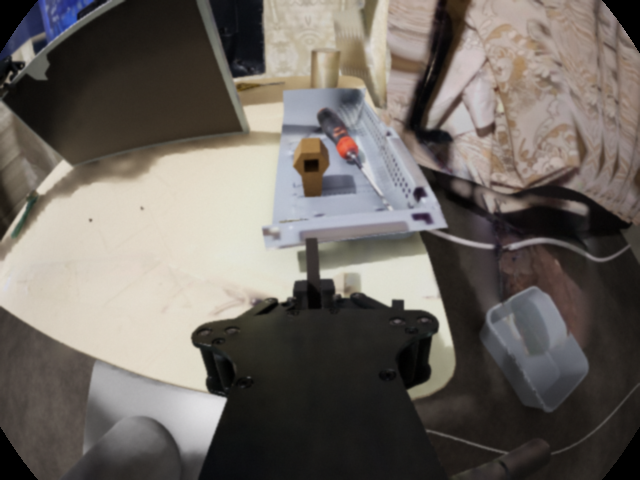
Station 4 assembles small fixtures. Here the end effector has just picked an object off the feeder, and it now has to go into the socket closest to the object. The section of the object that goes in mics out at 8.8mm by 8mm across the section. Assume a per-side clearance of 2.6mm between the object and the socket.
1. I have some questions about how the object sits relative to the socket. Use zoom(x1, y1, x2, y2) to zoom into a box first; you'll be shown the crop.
zoom(230, 130, 400, 300)
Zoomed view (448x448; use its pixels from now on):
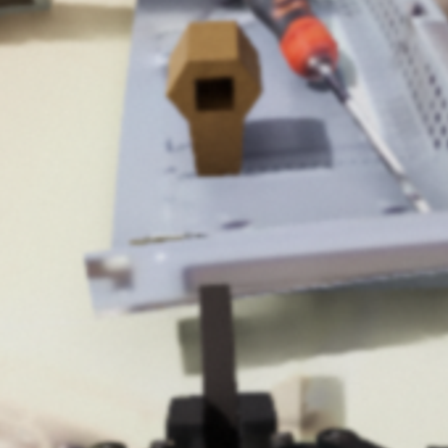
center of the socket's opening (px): x=214, y=94
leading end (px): x=215, y=292
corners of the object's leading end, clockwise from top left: x=198, y=284, x=229, y=283, x=231, y=300, x=201, y=302
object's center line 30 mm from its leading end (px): x=219, y=405
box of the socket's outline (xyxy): [193, 76, 234, 111]
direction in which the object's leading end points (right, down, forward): [-0.05, -0.87, 0.50]
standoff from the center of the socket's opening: 86.2 mm
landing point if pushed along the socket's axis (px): x=213, y=95
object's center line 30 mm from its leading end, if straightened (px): x=216, y=397
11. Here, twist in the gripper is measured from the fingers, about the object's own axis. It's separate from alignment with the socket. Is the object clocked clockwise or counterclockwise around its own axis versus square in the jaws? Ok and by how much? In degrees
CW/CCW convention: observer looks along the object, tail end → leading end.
Can't tell exactly from this view: somewhere between 7.0° clockwise and 23.0° counterclockwise. A closer look or another angle would help.
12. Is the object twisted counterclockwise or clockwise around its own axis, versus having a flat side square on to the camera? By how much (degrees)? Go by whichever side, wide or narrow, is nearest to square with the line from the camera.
Unclear from this view: probably between 3.0° clockwise and 27.0° counterclockwise. A closer look or another angle would help.
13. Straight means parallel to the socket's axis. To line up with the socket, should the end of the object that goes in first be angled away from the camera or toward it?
away
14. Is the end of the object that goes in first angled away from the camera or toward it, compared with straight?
toward
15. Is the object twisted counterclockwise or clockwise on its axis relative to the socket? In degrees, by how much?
Hard to tell from this view: somewhere between 7.0° clockwise and 23.0° counterclockwise. I'd look again from closer, or from another side.
